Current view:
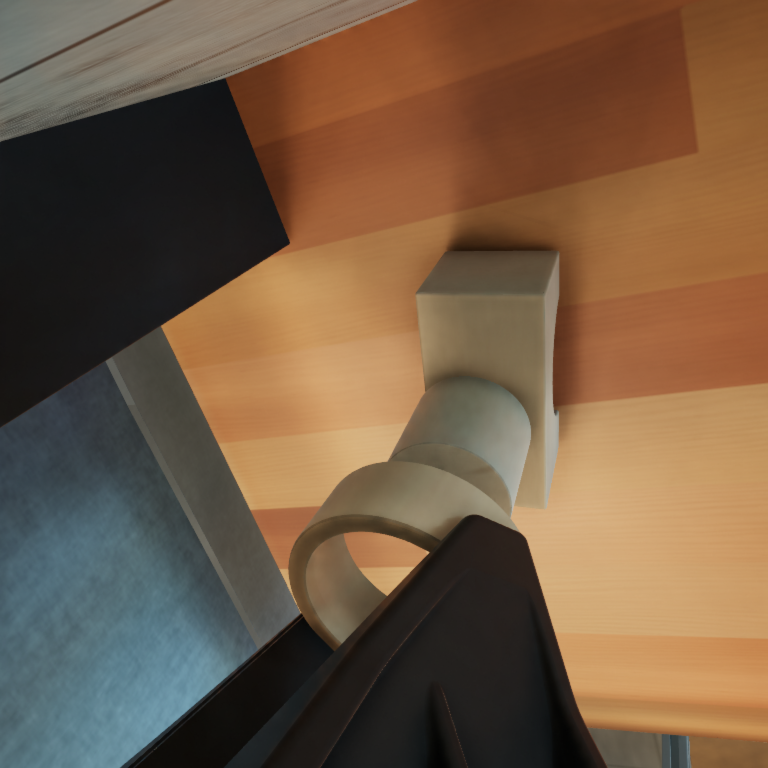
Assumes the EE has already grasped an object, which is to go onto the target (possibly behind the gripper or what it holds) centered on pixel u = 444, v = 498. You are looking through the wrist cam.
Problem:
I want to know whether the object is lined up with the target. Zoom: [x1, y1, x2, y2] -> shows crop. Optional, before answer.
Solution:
[300, 350, 660, 710]
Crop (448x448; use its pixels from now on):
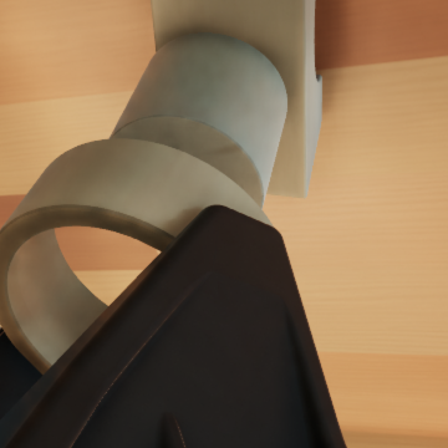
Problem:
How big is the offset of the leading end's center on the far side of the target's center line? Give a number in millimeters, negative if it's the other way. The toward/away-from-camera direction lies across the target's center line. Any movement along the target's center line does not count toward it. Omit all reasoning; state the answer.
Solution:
-5.7
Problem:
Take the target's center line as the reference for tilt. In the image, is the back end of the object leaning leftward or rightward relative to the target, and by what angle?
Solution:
Leftward, 4.6°
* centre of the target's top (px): (179, 185)
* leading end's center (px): (154, 250)
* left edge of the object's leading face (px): (34, 191)
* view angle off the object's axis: 47.5°
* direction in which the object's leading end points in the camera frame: [0.39, -0.48, 0.79]
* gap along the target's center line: 21.6 mm
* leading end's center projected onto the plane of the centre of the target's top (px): (189, 161)
